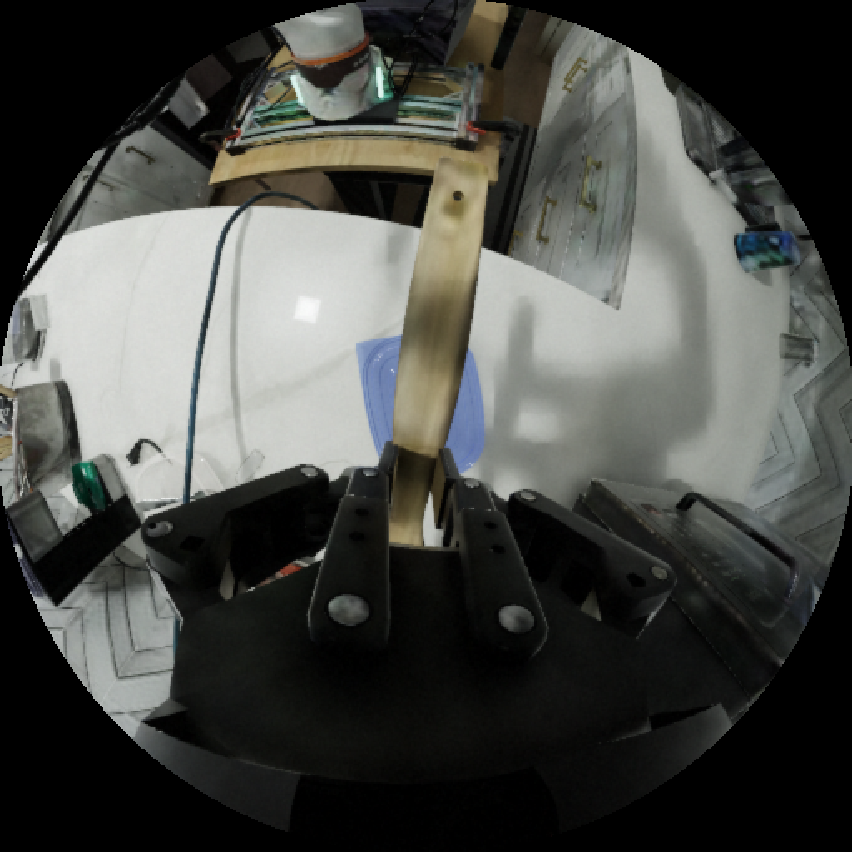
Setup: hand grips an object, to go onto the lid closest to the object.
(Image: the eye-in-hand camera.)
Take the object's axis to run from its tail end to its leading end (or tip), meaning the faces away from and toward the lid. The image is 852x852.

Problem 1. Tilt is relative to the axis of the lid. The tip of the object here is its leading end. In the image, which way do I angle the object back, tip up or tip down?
Tip down
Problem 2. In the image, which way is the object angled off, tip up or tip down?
Tip up
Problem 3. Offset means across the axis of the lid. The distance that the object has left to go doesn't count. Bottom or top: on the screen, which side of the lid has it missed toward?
top
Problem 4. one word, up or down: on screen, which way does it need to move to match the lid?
down
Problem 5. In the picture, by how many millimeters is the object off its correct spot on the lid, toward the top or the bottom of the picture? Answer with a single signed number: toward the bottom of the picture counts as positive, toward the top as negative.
-17.6 mm
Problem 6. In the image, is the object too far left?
Yes
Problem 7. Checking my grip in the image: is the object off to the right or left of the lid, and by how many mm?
Left, 16.0 mm
